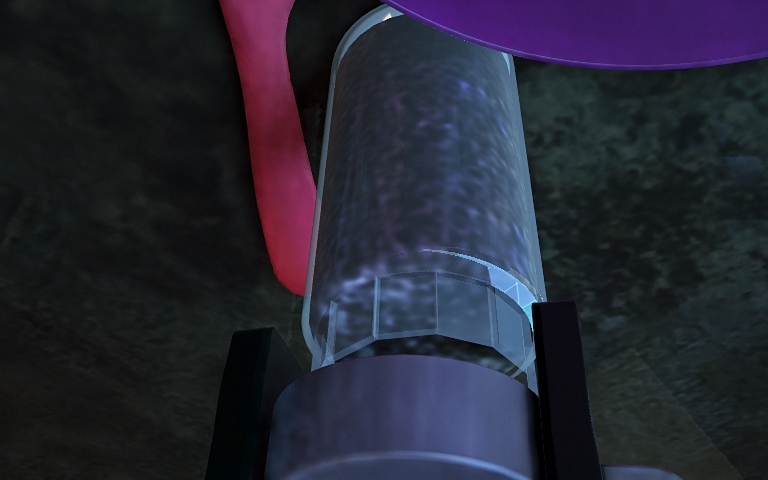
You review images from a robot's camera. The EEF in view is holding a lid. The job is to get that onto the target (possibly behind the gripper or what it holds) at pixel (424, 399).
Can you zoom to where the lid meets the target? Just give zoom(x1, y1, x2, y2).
zoom(160, 50, 590, 480)
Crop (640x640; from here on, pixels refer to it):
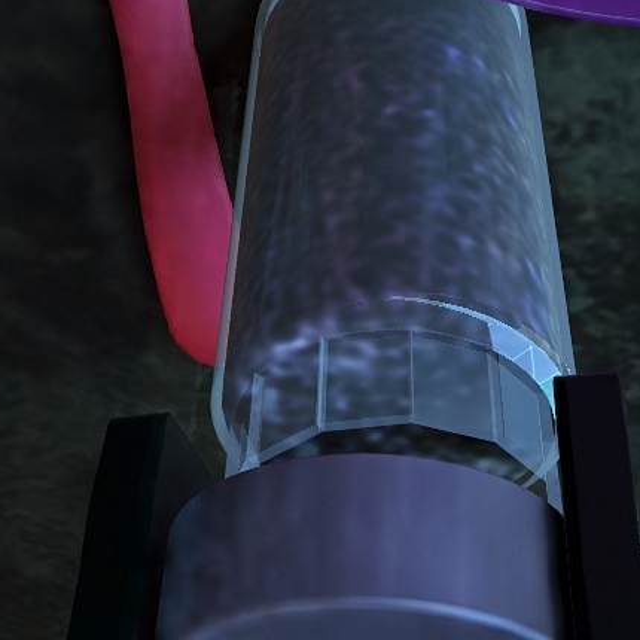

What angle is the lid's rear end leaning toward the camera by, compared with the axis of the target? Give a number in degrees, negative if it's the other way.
-5

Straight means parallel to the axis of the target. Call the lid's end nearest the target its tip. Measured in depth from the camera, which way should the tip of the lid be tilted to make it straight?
Away from the camera

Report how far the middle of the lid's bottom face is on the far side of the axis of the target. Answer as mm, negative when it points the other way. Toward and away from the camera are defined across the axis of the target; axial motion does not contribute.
0

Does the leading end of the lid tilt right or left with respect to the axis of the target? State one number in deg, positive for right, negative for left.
1

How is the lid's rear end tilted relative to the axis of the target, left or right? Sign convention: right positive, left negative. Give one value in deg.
-1
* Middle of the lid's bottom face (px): (372, 556)
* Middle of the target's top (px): (393, 519)
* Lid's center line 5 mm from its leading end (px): (371, 601)
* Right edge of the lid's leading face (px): (577, 561)
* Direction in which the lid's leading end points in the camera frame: [0.04, -0.78, 0.62]
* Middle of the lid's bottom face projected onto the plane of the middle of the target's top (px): (372, 517)
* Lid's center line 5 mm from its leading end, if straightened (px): (372, 599)
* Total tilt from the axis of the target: 5 degrees
